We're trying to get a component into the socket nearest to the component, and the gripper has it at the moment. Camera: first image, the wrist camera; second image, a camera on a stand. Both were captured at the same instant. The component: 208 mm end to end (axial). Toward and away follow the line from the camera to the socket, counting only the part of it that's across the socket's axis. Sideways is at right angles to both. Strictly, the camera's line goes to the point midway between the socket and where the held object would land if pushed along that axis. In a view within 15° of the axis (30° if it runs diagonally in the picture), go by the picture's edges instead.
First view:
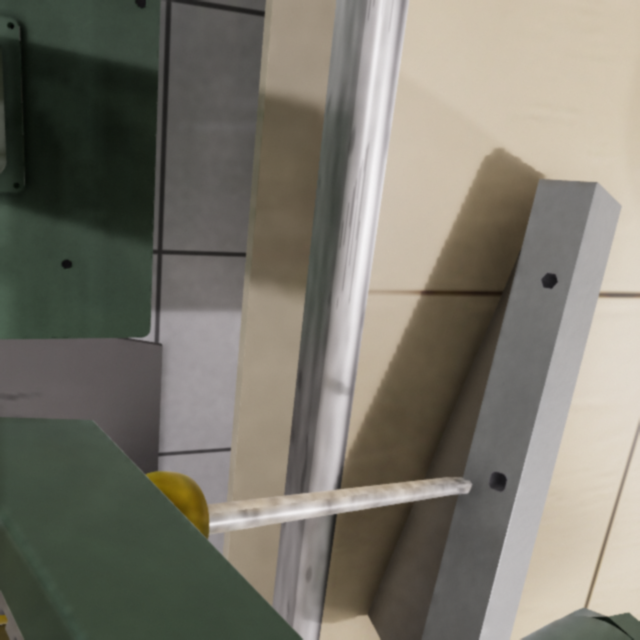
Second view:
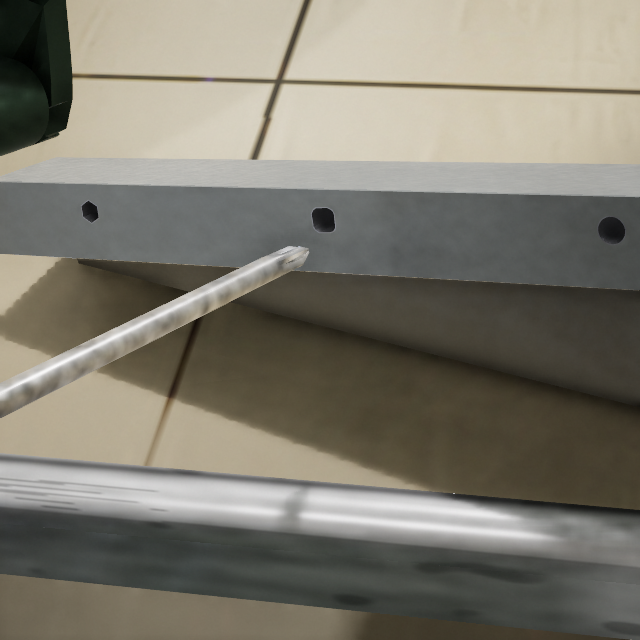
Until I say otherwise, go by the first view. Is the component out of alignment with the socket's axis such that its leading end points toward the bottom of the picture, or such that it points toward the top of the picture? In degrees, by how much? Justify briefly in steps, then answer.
Leading end at (470, 484)
50 mm back along its center line: (390, 495)
If it were straight, that would be at (388, 493)
The difference has a component of 2.4 px toward the bottom of the picture
At about 3.73 px/mm, that's 2.4 / 3.73 = 0.6 mm
Its rear end leans asin(0.6 / 50) = 1° that way, so its leading end points toward the top of the picture
Final answer: up, 1°
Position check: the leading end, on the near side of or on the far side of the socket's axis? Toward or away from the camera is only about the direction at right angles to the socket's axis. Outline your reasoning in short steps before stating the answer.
The first view: leading end at (470, 484), socket at (497, 481)
The second view: leading end at (306, 250), socket at (323, 220)
Let g be the gap along the axis, d the offset away from the first view's camera, and s the offset downward in the first view
s ≈ 0.2 mm
In the first view it looks 9.0 mm out along the axis: 0.42 g + 0.91 d = 9.0
In the second view it looks 6.6 mm out along the axis: 0.57 g - 0.02 d - 0.82 s = 6.6
Solving: g = 12.0 mm, d = 4.3 mm
Final answer: far side
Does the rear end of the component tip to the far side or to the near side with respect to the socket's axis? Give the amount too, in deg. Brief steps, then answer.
Leading end at (470, 484)
50 mm back along its center line: (390, 495)
If it were straight, that would be at (388, 493)
The difference has a component of 1.9 px to the near side
At about 3.0 px/mm, that's 1.9 / 3.0 = 0.6 mm
Its rear end leans asin(0.6 / 50) = 1° that way, so its leading end points to the far side
Final answer: near side, 1°
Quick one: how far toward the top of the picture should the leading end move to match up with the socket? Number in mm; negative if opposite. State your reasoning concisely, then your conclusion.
Leading end at (470, 484), socket at (497, 481)
Gap along the axis ≈ 11.8 mm
Pushed straight in, it lands at (485, 483)
Its miss has a component of 0.5 px toward the bottom of the picture
Scale that way ≈ 2.98 px/mm
Offset = 0.5 / 2.98 = 0.2 mm
Final answer: +0.2
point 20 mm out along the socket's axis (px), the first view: (471, 484)
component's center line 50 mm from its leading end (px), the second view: (179, 312)
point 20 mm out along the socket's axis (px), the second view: (278, 242)
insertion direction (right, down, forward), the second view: [0.52, -0.31, 0.80]
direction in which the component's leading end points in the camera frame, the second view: [0.51, -0.29, 0.81]
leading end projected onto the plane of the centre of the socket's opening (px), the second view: (333, 236)
